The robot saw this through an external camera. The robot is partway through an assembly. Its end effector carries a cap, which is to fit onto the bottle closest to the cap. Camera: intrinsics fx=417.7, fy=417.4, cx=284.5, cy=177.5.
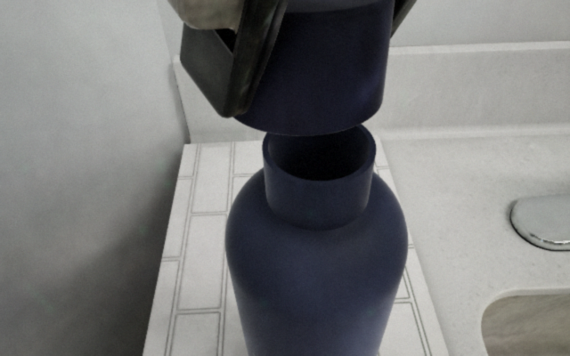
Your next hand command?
Tilt the cap's tail end 8.9° closer to the camera, pivoting on its bottom. Shift the cap 5.0 mm right and 7.4 mm farther from the camera. Then guide it straight on.
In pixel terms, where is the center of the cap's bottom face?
[302, 97]
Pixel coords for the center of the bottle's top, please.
[318, 144]
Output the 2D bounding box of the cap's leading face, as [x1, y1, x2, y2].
[223, 68, 382, 137]
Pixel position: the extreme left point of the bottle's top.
[261, 144]
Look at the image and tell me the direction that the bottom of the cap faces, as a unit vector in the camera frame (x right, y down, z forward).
[0.03, 0.81, 0.59]
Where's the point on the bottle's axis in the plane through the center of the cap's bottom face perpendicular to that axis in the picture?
[320, 82]
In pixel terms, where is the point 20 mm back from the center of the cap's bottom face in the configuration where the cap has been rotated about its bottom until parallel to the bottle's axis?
[302, 26]
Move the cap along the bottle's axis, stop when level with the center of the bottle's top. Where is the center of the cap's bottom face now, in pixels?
[302, 160]
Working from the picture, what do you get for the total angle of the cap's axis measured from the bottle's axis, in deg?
8.9°
